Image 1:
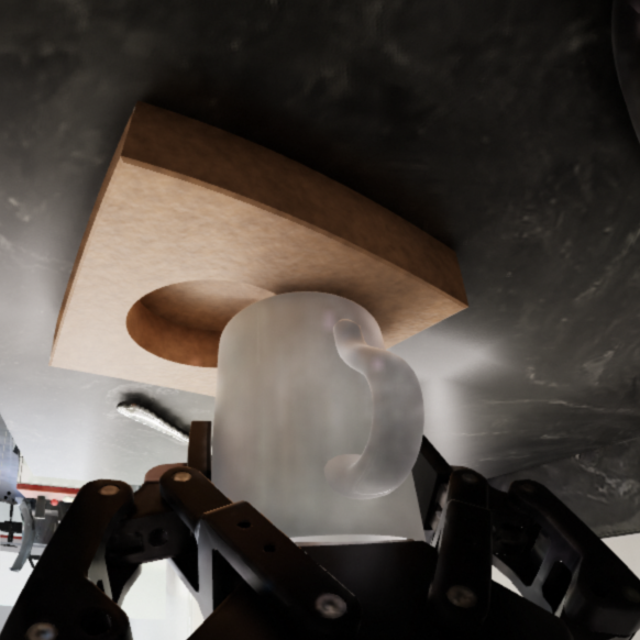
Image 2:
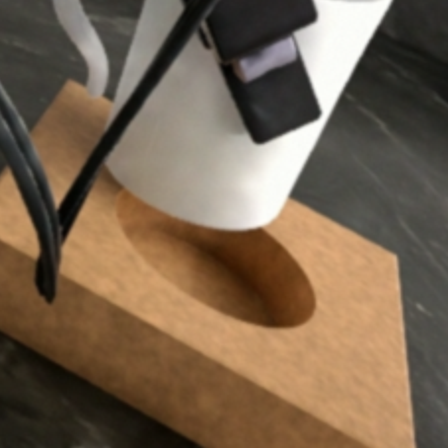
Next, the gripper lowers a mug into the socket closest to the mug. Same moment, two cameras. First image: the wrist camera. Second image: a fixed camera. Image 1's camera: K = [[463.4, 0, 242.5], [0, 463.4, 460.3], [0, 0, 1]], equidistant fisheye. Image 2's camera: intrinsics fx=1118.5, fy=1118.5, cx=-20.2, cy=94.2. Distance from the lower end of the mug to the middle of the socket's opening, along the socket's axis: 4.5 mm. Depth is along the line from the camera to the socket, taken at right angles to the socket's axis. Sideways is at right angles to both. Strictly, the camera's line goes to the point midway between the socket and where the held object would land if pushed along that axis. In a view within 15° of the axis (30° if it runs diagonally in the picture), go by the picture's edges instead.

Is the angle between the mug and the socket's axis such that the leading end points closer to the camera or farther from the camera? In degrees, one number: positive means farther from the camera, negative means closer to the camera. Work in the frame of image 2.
+4
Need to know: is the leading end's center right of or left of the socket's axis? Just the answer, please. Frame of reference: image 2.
Left
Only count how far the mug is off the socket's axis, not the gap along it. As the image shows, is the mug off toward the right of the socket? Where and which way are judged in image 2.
No
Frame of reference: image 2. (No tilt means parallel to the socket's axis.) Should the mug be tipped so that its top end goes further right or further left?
right
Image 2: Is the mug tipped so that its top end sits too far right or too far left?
left
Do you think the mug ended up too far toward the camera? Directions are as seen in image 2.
No
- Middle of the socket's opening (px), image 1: [214, 331]
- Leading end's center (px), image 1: [300, 342]
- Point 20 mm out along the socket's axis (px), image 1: [212, 376]
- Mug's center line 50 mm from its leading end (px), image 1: [309, 459]
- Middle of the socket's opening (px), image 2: [215, 249]
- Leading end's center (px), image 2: [188, 177]
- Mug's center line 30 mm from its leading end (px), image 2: [218, 102]
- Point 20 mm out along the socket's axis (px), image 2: [246, 200]
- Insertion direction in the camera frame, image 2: [-0.39, 0.82, 0.42]
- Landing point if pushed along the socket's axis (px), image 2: [182, 187]
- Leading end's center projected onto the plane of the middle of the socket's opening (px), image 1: [300, 332]
